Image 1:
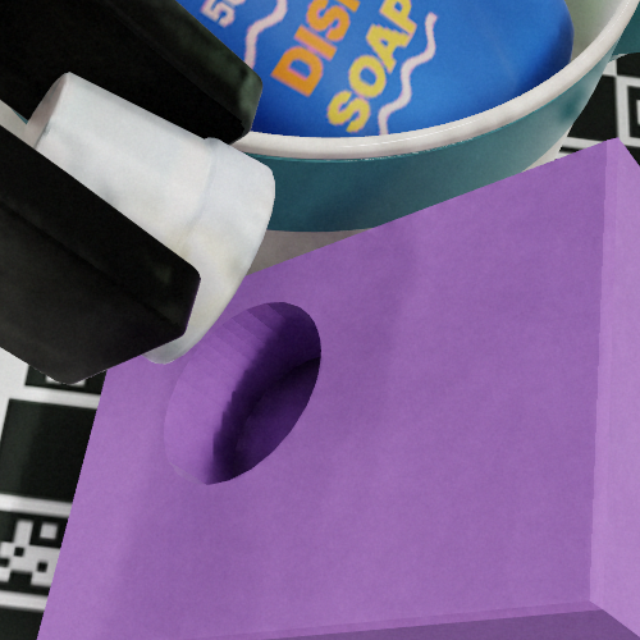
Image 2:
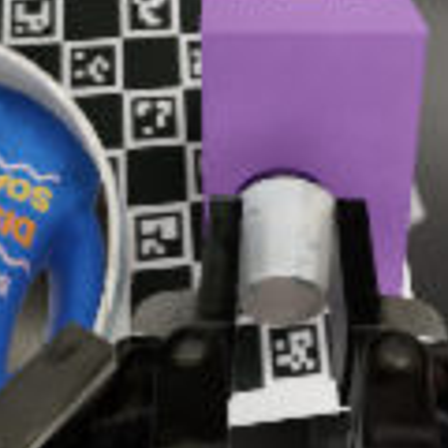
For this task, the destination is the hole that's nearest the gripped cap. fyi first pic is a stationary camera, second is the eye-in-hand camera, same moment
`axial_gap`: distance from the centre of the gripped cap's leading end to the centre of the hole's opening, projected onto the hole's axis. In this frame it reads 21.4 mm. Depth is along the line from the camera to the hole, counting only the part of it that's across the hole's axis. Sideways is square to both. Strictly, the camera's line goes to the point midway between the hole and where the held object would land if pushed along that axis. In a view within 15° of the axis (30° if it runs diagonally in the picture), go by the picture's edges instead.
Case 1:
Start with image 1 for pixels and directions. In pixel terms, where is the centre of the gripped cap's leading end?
(212, 267)

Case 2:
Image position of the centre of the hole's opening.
(238, 390)

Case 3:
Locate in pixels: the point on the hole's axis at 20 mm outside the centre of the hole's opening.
(129, 313)

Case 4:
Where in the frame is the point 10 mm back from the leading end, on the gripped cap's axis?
(136, 220)

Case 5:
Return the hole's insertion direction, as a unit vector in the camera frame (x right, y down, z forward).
[0.65, 0.43, 0.63]

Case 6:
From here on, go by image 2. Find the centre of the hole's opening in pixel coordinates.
(280, 212)

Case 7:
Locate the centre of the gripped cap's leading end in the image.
(284, 212)

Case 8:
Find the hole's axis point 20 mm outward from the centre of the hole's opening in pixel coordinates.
(286, 261)

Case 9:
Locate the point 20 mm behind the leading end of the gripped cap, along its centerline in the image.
(283, 286)

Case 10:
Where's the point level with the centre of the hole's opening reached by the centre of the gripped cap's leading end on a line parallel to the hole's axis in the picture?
(278, 163)

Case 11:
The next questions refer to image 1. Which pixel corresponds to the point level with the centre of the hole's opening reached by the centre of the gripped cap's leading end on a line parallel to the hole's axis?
(329, 359)

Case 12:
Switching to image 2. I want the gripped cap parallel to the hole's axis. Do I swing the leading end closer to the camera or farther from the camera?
farther

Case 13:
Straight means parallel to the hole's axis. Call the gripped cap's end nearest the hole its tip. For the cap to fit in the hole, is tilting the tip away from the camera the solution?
Yes

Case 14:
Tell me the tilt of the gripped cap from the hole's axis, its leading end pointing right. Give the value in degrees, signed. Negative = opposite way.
6

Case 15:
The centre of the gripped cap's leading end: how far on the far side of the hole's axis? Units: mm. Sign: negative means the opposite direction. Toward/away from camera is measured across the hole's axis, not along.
-15

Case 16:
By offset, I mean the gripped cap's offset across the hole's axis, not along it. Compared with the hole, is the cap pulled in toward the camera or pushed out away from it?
Pulled in
